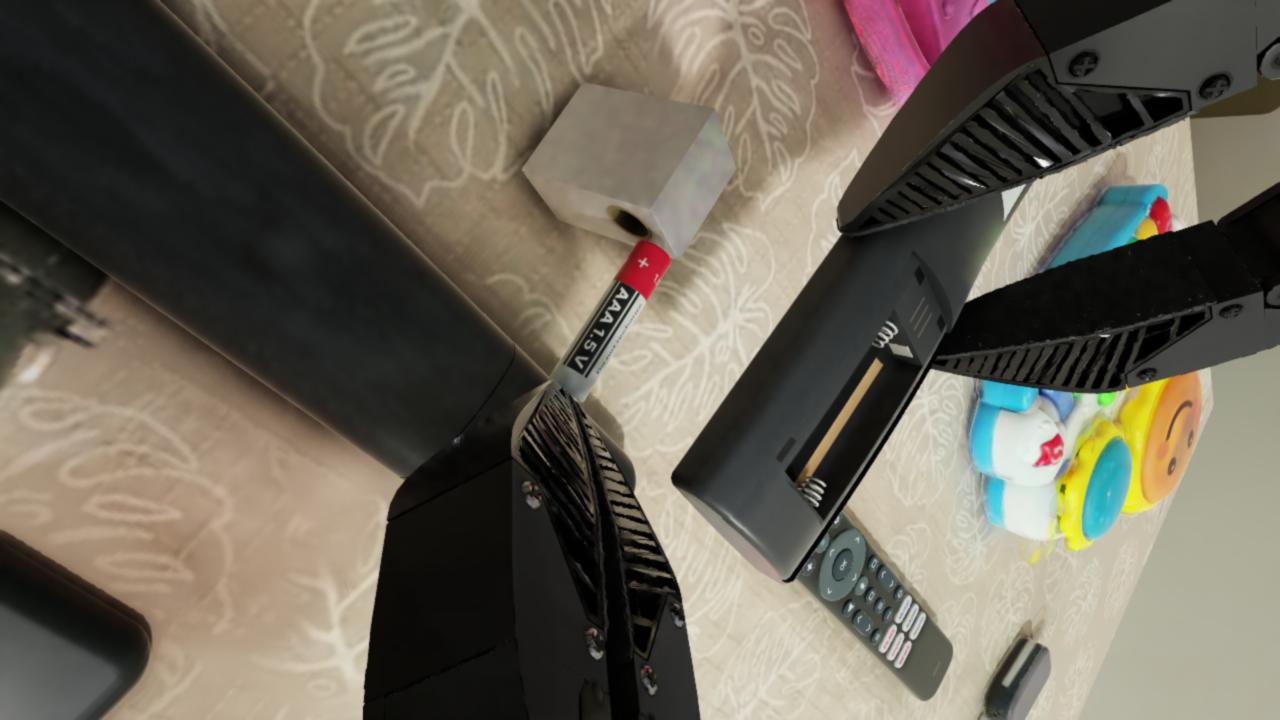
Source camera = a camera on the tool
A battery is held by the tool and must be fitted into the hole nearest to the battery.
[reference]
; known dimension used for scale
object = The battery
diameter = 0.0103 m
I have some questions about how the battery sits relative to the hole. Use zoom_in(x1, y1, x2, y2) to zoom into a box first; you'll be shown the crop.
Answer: zoom_in(550, 200, 780, 430)
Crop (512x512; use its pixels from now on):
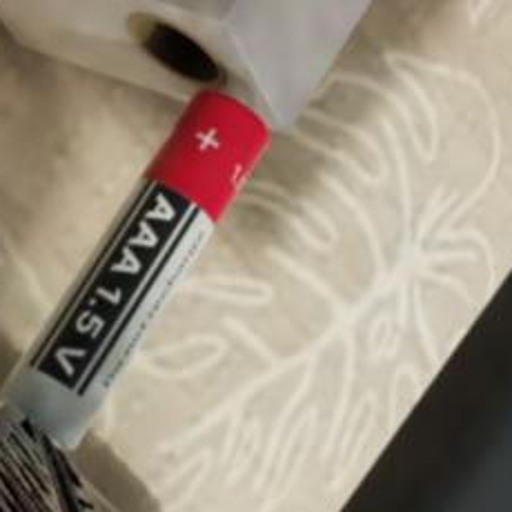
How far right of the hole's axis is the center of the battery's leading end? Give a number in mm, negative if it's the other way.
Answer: 9.5
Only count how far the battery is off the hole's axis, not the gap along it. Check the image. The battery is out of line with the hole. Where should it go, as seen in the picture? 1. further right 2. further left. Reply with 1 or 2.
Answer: 2
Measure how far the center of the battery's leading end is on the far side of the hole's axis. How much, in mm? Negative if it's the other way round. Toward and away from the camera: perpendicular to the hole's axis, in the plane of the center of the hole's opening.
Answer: -3.5
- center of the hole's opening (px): (176, 51)
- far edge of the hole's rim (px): (168, 66)
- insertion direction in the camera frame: [0.51, -0.83, 0.22]
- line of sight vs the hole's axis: 68°
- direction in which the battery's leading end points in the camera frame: [0.51, -0.83, 0.22]
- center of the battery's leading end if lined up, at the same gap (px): (164, 70)
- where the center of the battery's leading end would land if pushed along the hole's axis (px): (250, 87)
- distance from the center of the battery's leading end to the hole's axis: 10.1 mm
